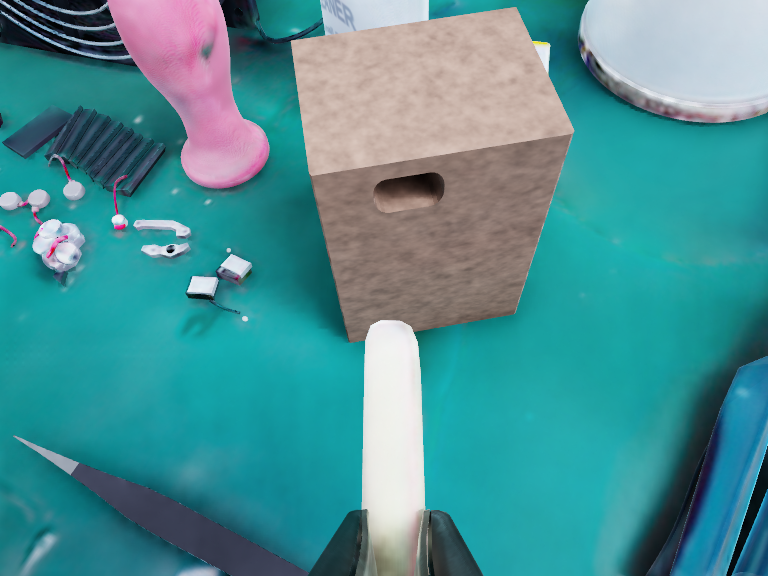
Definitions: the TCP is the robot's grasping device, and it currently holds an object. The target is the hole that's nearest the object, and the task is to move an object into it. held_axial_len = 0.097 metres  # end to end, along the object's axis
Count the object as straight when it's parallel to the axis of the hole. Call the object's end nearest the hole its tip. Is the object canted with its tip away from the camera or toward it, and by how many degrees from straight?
Tip toward the camera, 9°
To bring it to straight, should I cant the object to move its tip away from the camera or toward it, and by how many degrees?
Tip away from the camera, 9°
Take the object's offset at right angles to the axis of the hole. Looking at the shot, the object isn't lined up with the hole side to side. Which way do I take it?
Right
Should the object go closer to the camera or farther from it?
Closer
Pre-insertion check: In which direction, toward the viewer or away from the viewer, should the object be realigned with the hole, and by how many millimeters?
Toward the viewer, 1.1 mm
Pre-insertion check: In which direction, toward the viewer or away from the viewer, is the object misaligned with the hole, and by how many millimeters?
Away from the viewer, 1.1 mm
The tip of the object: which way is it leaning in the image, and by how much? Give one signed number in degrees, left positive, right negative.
-11°
